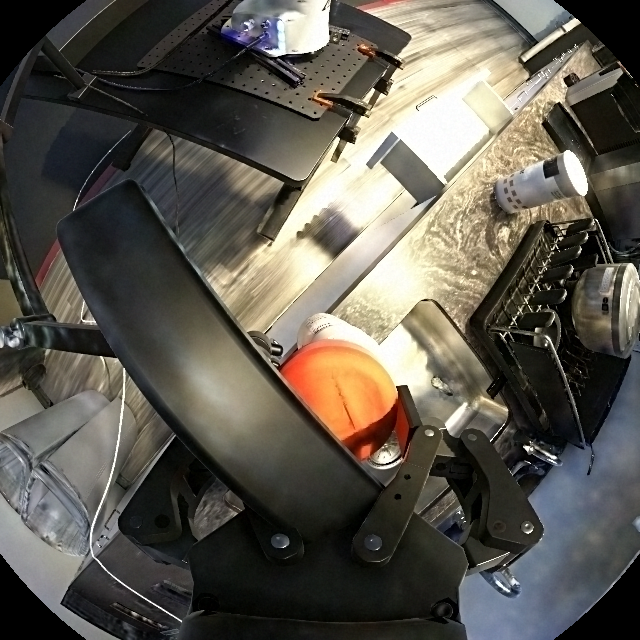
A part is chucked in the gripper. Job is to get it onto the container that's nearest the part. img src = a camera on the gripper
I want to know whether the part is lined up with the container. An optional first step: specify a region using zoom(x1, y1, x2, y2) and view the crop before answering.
zoom(230, 260, 430, 460)
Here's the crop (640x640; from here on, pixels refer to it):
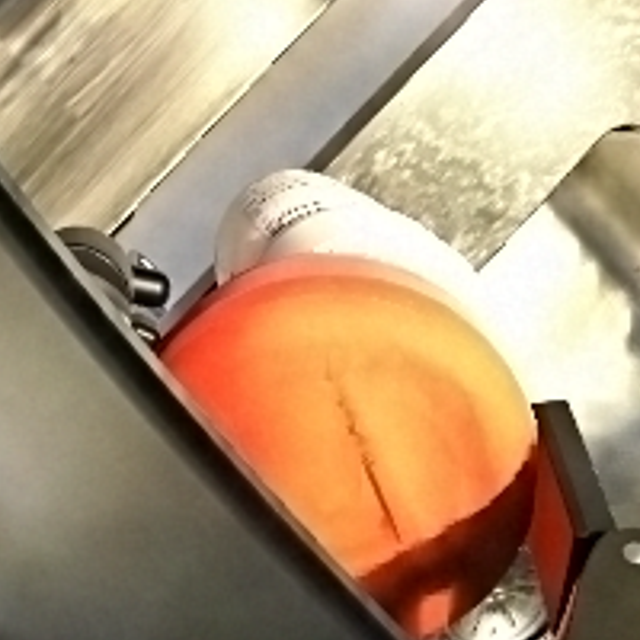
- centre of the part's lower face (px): (331, 428)
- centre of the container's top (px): (380, 350)
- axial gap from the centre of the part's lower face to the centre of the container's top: 56 mm
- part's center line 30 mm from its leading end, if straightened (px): (367, 492)
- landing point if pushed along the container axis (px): (288, 349)
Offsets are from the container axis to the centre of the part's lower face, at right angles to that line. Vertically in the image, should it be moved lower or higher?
Lower
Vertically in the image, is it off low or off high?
High
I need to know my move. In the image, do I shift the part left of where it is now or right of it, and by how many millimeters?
Right of it, 25 mm
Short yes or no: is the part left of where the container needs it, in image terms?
Yes
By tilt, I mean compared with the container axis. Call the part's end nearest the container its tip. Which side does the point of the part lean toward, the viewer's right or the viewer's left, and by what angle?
The viewer's right, 12.4°
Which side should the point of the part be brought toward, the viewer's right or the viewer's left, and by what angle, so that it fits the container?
The viewer's left, 12.4°
